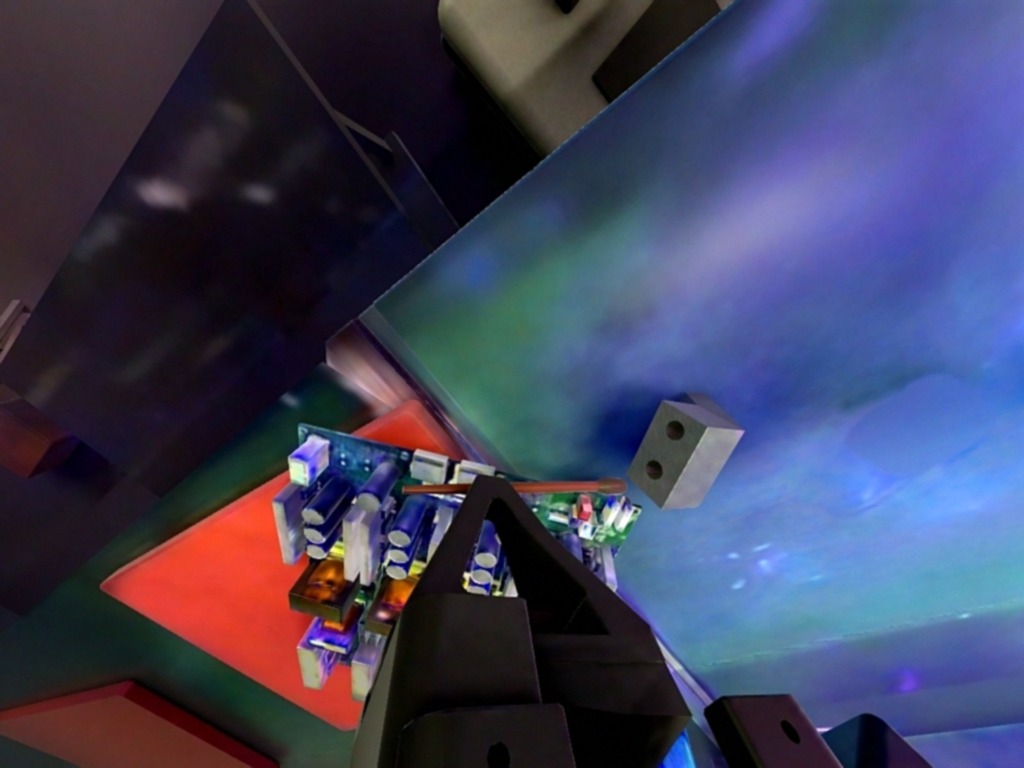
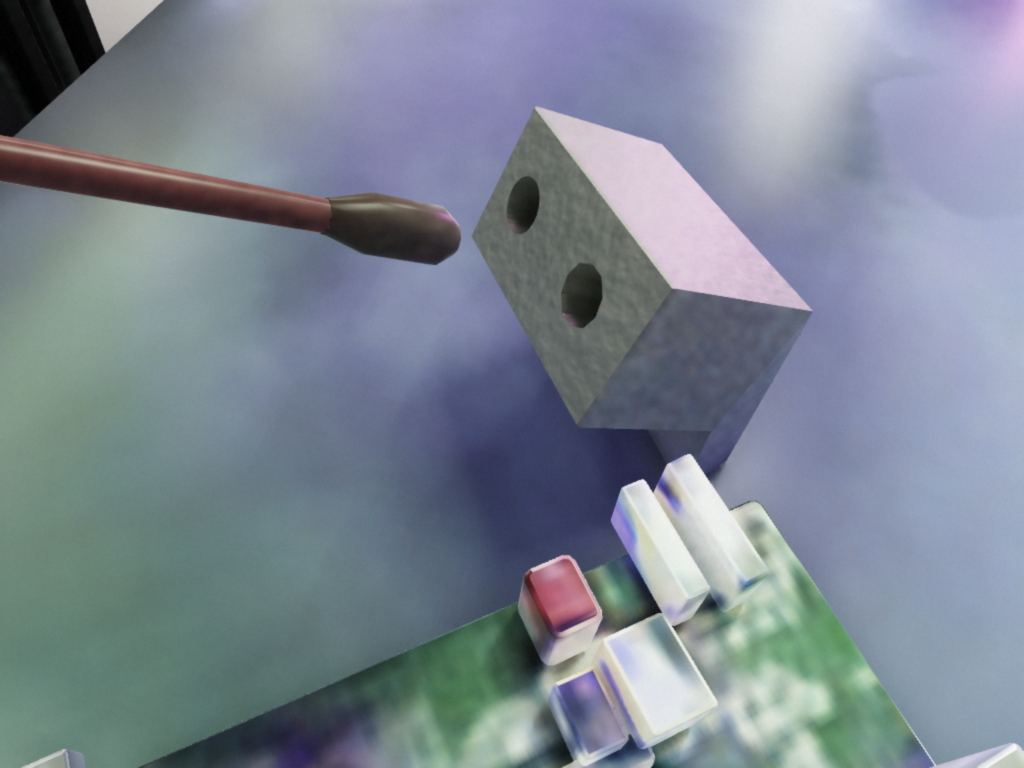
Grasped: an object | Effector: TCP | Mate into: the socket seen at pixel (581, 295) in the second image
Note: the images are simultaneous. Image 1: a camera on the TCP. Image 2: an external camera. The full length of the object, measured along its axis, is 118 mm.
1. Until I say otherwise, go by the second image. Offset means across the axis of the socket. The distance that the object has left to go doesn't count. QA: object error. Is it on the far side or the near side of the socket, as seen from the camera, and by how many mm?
Near side, 8 mm
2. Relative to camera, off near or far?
Near
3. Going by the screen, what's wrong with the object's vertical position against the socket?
It's high
